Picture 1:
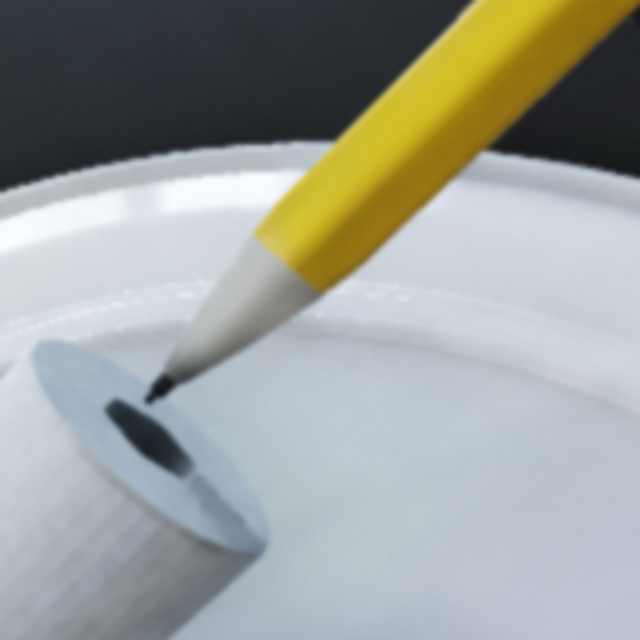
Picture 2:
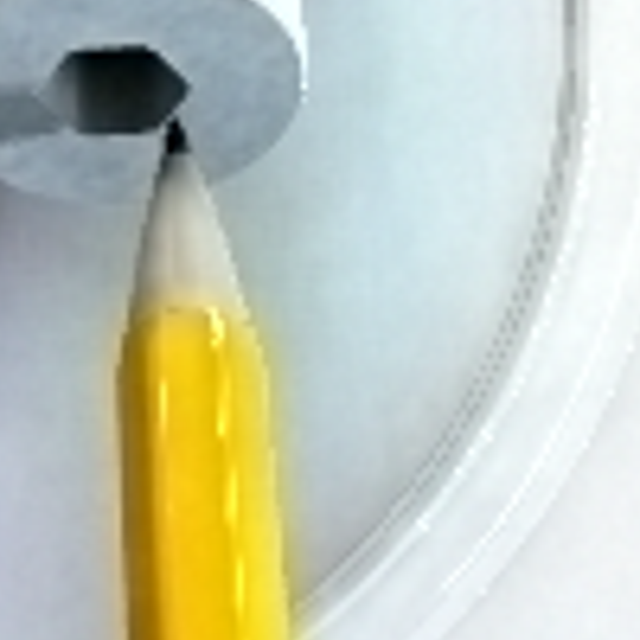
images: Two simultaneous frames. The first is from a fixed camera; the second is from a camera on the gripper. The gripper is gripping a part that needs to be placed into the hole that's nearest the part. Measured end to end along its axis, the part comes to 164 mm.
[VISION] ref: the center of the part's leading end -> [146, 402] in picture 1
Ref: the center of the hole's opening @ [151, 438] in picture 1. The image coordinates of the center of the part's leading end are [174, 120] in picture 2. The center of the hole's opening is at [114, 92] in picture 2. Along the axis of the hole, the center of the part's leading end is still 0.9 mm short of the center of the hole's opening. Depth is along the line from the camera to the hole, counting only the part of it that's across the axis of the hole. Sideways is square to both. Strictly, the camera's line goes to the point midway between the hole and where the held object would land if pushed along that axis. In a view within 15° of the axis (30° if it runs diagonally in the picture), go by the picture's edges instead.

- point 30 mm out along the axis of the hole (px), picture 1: [502, 74]
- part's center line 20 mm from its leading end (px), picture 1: [365, 188]
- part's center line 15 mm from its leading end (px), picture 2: [188, 363]
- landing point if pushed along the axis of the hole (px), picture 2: [173, 108]
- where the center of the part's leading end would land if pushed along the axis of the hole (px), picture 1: [138, 410]
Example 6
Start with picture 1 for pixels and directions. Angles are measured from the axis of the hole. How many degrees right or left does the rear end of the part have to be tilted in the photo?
2.4° left.
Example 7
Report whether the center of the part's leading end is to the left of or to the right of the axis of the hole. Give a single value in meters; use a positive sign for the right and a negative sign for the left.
-0.002
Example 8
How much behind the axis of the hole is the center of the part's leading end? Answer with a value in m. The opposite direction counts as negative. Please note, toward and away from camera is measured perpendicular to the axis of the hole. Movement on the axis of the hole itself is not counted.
+0.003
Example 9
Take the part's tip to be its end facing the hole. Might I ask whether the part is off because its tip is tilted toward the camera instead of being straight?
Yes
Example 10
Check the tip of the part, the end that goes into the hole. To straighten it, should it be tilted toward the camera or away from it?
Away from it
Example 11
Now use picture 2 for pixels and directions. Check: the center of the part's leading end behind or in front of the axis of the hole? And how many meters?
0.002 m behind
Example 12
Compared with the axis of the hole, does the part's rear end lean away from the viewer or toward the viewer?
away
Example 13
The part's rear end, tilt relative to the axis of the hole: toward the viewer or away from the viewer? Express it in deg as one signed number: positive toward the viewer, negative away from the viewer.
-5.6
